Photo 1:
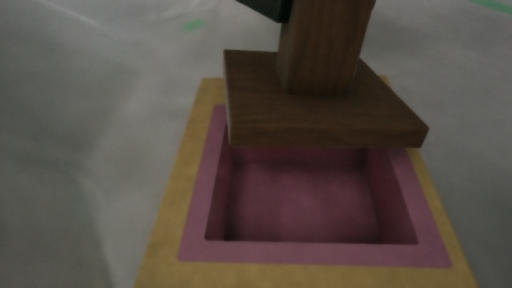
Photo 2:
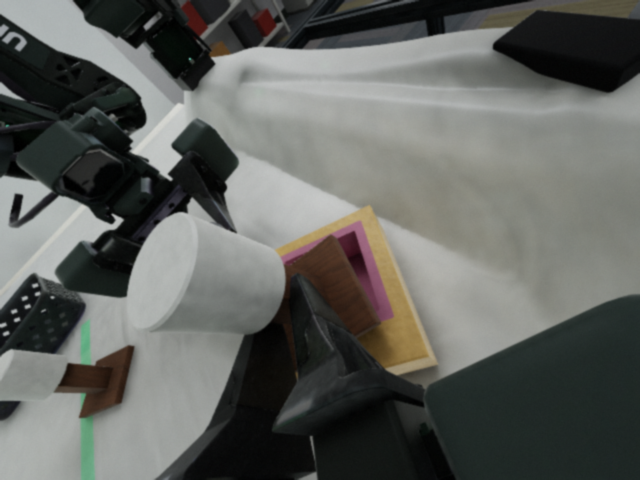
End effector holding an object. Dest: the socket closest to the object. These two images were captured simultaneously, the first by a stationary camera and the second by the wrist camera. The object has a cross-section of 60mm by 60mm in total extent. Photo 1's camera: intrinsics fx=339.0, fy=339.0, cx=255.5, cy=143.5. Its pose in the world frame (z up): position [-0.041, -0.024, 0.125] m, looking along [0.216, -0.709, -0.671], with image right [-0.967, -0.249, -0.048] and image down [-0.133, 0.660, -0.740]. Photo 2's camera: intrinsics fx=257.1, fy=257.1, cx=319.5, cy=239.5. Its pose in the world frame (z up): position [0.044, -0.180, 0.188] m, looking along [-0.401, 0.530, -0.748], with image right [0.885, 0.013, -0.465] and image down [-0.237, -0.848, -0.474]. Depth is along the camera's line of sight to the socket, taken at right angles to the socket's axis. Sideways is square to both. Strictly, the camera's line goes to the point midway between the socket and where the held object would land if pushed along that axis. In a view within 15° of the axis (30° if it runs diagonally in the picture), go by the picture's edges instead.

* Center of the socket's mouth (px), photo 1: (303, 165)
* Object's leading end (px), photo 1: (306, 101)
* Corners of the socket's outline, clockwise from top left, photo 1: (227, 113), (374, 112), (419, 244), (203, 240)
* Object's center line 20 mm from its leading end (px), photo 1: (316, 48)
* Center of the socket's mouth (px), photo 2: (325, 282)
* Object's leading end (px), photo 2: (318, 301)
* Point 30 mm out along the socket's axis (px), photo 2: (303, 265)
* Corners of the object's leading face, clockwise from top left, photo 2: (272, 286), (336, 237), (382, 323), (298, 372)
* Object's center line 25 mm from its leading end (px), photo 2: (293, 296)
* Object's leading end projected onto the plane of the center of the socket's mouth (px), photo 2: (328, 308)
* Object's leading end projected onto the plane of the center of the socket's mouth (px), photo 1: (304, 131)
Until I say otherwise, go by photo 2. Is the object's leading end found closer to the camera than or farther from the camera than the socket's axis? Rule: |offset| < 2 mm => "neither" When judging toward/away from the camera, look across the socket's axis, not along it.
Closer
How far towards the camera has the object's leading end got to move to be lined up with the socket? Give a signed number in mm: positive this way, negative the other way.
-13.9
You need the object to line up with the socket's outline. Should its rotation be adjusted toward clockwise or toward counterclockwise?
It should be adjusted toward clockwise.
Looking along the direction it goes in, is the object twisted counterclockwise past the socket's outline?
Yes.
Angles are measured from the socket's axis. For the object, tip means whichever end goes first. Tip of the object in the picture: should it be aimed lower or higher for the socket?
lower
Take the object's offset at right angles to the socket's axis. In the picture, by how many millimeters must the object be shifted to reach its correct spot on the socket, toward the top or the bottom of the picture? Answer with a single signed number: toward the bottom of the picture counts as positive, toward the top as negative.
-13.0 mm
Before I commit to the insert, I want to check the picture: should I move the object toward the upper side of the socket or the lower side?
Move it toward the upper side in the picture.
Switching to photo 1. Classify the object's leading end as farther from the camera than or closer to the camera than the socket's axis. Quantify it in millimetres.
19.0 mm farther
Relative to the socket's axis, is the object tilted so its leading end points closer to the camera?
Yes
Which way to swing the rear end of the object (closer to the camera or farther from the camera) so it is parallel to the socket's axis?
Closer
